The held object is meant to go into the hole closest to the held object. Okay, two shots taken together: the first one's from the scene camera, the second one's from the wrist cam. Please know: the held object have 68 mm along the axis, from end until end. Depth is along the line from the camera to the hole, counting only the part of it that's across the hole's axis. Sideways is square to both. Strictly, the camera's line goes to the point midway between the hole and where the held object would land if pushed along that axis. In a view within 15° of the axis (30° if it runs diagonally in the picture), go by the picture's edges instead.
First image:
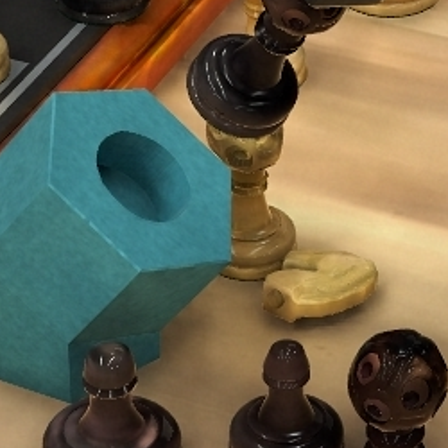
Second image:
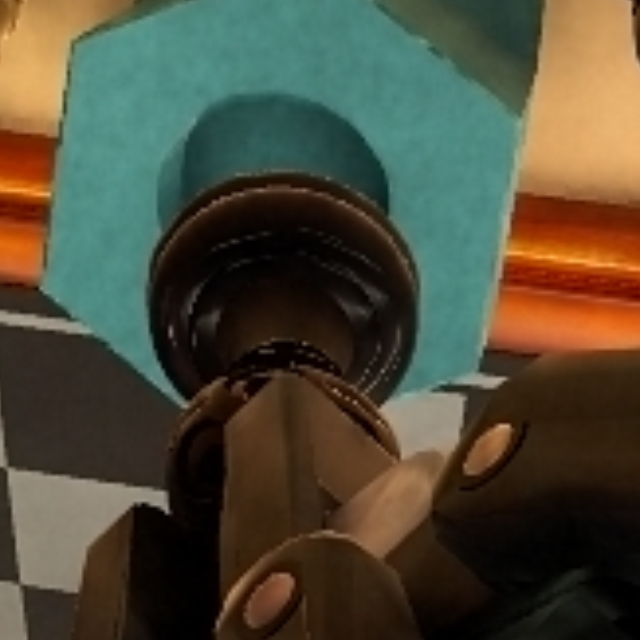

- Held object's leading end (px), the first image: x=236, y=94
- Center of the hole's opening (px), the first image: x=143, y=176
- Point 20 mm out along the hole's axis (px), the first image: x=184, y=133
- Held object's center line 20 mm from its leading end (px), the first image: x=267, y=48
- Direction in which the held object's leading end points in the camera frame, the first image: [-0.40, 0.56, 0.73]
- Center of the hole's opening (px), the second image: x=271, y=207
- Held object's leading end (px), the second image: x=282, y=293
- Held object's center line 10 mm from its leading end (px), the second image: x=282, y=332
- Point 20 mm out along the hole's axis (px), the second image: x=243, y=243
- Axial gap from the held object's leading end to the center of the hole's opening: 47.7 mm
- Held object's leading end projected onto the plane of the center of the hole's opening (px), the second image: x=343, y=198
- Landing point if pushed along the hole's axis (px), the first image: x=136, y=198
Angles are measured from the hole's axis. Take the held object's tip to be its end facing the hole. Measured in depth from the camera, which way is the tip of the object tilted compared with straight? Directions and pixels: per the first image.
Away from the camera
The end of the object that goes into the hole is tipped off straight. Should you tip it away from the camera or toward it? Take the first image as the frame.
toward
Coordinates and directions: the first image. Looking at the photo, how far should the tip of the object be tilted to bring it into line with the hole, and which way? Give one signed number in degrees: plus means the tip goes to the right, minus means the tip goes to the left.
-7°
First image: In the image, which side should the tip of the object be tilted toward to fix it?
Left
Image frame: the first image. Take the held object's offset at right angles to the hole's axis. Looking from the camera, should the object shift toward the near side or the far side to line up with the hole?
Far side
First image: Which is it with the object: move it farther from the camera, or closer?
Move it farther from the camera, 8.7 mm.
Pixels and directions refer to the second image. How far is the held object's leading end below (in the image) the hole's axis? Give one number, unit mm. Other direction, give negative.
-1.6
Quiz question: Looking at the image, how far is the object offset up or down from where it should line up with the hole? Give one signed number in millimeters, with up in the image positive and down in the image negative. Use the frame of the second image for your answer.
+1.6 mm
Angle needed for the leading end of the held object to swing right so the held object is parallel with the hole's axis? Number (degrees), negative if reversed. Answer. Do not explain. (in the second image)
+9
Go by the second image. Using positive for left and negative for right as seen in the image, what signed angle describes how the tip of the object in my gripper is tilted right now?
9°
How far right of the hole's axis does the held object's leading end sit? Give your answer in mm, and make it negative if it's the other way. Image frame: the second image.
+9.0
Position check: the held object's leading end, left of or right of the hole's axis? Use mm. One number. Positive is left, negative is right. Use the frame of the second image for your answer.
-9.0
